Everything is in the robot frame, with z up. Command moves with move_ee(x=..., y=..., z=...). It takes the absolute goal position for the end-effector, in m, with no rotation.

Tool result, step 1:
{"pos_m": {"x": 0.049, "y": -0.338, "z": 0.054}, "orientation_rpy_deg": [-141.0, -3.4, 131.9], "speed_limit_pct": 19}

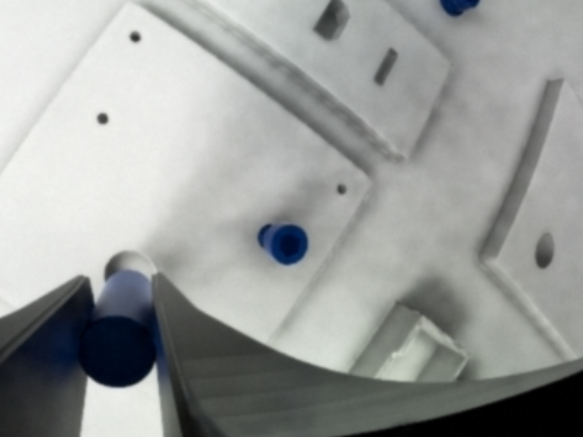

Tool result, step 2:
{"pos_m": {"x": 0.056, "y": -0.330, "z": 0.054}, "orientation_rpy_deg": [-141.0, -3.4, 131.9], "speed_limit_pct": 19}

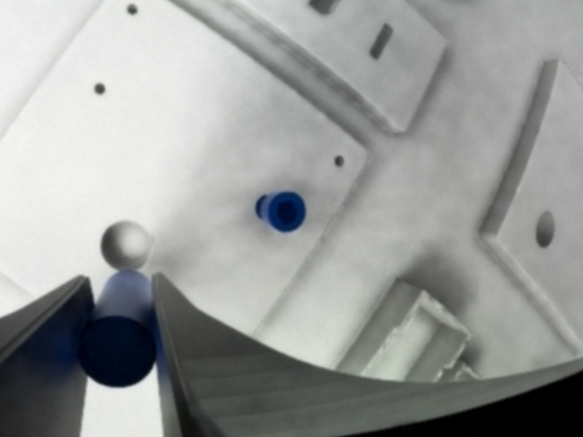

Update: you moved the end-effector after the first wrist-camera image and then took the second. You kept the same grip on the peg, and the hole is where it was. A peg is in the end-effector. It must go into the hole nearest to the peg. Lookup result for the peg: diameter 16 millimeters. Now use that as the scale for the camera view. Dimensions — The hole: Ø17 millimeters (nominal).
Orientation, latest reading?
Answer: [-141.0, -3.4, 131.9]
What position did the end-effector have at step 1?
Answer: {"x": 0.049, "y": -0.338, "z": 0.054}
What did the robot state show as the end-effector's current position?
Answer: {"x": 0.056, "y": -0.330, "z": 0.054}
